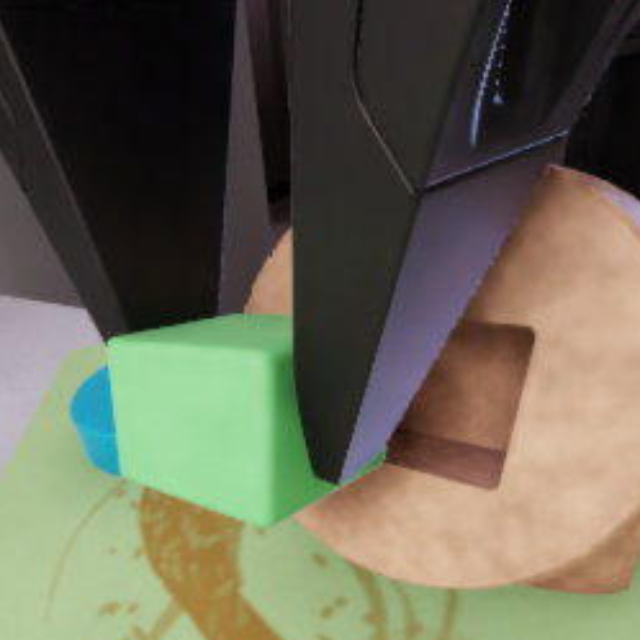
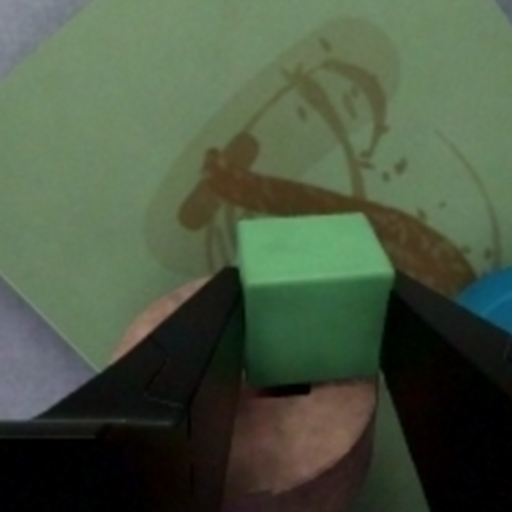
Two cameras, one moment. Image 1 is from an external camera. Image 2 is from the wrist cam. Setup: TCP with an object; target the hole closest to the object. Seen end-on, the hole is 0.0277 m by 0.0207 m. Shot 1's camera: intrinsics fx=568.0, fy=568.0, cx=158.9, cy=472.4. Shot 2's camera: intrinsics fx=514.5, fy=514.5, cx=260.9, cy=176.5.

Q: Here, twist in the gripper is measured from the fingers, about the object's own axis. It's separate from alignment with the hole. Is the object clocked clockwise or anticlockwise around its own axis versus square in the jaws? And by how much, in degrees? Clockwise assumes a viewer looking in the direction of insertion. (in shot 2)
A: 6.1° anticlockwise
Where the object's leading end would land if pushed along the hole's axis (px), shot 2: (304, 351)
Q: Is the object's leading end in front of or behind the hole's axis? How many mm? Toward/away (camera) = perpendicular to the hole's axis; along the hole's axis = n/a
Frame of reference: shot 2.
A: 0.7 mm behind
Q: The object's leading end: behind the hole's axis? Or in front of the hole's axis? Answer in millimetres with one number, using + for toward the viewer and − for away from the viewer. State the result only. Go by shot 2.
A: -0.7
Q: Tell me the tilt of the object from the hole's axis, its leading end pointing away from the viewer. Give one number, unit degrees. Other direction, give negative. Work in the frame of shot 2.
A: -1.2
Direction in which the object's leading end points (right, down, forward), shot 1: [0.74, -0.29, 0.60]
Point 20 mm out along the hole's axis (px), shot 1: (327, 429)
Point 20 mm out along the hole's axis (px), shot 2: (234, 287)
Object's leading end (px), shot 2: (304, 345)
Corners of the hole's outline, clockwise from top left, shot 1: (318, 306), (538, 326), (497, 492), (306, 441)
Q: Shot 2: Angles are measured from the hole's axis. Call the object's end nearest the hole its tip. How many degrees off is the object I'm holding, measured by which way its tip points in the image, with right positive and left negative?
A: -3.3°
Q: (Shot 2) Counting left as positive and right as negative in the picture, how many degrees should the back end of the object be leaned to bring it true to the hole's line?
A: 3.3°
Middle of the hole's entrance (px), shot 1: (402, 393)
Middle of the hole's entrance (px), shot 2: (242, 357)
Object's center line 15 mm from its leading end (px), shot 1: (241, 405)
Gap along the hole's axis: 1.7 mm
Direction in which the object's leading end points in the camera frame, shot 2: [0.00, 0.88, 0.48]
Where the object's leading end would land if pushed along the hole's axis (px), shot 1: (313, 381)
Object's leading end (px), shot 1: (307, 383)
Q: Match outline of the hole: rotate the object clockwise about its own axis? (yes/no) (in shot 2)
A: Yes
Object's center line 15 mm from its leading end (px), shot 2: (308, 292)
